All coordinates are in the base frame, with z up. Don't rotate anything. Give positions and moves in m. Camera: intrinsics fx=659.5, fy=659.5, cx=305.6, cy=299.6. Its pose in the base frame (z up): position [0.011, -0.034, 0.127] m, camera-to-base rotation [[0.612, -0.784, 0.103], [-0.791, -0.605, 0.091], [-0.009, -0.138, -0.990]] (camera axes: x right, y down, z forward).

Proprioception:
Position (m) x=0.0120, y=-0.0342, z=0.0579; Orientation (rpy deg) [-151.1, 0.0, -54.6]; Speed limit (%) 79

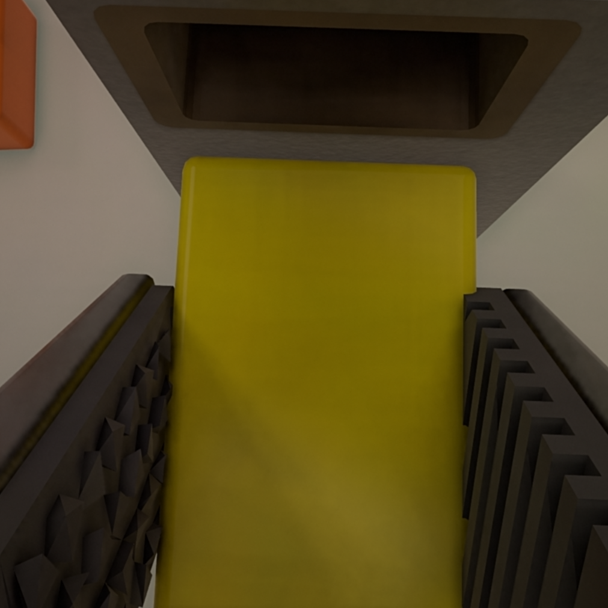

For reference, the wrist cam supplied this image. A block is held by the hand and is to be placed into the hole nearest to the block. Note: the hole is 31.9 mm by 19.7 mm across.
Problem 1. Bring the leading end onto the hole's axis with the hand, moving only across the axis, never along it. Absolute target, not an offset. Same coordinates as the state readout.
x=0.0120, y=-0.0342, z=0.0677
